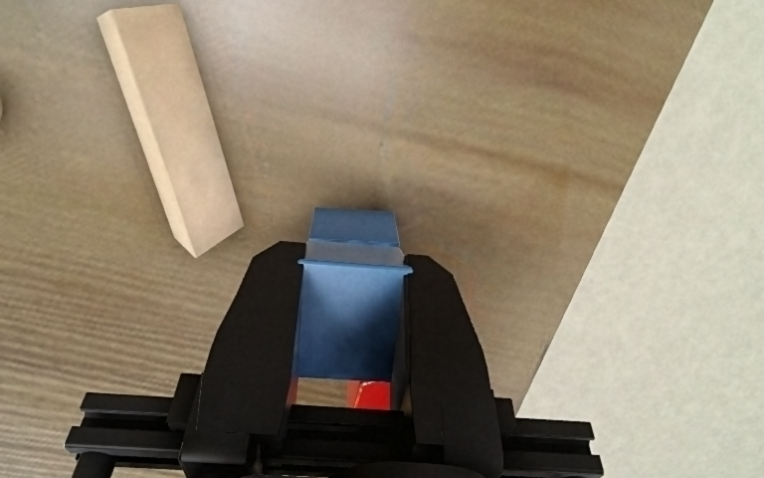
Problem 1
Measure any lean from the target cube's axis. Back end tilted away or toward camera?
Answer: toward
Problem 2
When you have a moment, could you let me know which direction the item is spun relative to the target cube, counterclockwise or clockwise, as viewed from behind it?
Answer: Clockwise
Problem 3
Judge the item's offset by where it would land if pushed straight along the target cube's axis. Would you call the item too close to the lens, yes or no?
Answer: Yes
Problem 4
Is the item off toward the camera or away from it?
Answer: toward
